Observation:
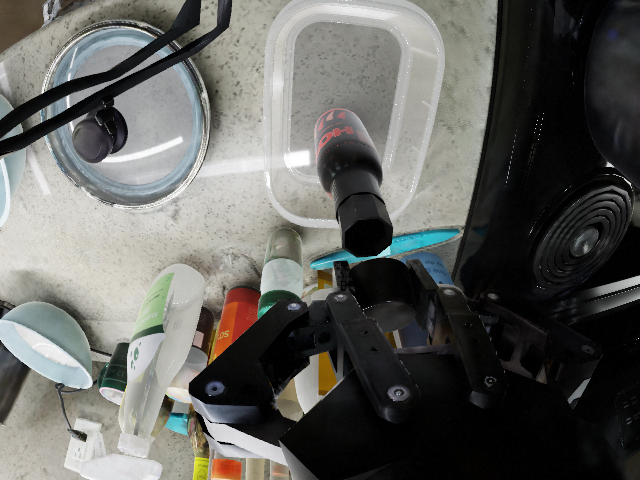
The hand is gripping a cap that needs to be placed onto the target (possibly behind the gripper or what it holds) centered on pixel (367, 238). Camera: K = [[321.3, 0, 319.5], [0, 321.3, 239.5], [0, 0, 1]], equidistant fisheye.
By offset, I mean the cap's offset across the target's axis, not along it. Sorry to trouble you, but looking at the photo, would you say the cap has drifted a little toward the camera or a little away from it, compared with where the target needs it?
away

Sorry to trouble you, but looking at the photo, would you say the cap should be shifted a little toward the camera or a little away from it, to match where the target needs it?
toward

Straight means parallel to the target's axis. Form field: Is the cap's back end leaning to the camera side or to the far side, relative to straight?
The back end leans 7° to the far side.

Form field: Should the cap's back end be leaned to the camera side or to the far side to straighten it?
The back end should be leaned 7° to the camera side.

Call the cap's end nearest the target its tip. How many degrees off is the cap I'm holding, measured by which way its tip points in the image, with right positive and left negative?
3°

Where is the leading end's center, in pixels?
[376, 277]

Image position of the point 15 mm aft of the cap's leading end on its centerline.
[380, 301]

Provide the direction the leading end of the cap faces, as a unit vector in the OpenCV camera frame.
[-0.03, -0.73, 0.68]

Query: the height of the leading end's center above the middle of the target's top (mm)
15 mm

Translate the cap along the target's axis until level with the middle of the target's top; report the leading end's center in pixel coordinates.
[372, 258]
